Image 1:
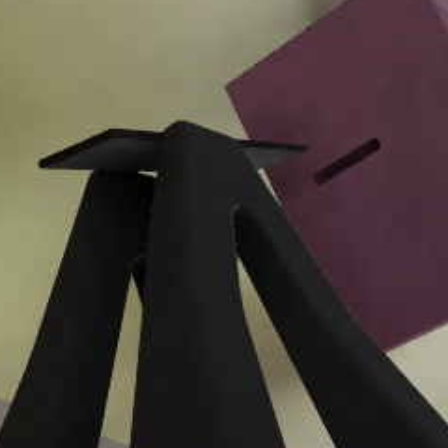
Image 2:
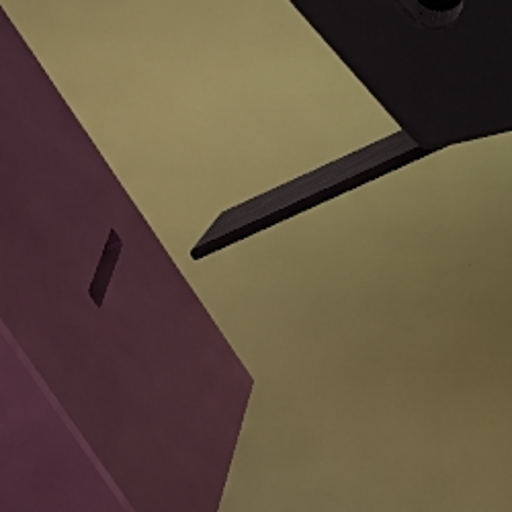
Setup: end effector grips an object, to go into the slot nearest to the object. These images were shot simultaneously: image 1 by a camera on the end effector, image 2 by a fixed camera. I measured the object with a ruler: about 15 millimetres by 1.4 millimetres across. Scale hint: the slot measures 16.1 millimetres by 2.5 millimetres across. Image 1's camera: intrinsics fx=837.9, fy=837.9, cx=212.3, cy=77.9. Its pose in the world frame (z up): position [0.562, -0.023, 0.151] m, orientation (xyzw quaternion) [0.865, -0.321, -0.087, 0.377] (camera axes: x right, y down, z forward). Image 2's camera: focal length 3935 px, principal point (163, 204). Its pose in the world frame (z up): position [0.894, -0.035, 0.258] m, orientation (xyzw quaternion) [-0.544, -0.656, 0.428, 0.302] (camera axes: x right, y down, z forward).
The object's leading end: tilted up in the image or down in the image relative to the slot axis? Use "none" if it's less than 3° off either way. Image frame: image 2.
none
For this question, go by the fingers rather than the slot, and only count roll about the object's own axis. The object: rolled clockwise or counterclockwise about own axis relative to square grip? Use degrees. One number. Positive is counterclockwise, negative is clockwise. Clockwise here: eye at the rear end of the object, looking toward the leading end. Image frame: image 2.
-6
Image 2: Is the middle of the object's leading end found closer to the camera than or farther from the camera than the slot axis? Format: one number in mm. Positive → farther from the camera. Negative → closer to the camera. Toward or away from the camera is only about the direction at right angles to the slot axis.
10.9
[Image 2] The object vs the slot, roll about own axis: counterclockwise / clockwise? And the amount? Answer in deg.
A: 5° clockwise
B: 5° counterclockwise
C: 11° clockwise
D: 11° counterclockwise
C
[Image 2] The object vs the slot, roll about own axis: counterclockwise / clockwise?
Clockwise
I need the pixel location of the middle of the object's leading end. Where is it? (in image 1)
(276, 159)
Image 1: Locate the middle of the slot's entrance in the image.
(346, 161)
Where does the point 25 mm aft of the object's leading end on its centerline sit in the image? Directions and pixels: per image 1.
(205, 156)
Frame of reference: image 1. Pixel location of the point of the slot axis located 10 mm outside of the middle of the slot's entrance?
(324, 161)
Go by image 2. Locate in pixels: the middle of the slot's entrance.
(105, 267)
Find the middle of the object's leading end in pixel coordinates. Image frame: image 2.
(206, 237)
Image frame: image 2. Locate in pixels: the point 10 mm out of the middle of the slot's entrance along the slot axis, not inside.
(178, 231)
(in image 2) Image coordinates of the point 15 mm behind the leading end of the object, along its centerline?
(317, 186)
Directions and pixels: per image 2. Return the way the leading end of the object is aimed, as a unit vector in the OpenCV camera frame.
[-0.85, 0.39, 0.36]
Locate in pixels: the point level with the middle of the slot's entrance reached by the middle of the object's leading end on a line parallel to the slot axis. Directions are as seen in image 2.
(145, 266)
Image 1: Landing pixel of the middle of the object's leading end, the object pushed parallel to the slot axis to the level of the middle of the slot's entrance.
(296, 160)
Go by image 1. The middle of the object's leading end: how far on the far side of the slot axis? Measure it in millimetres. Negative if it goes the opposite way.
11.1
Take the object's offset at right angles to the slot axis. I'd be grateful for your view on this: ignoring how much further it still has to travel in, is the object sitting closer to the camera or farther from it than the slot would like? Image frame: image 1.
farther
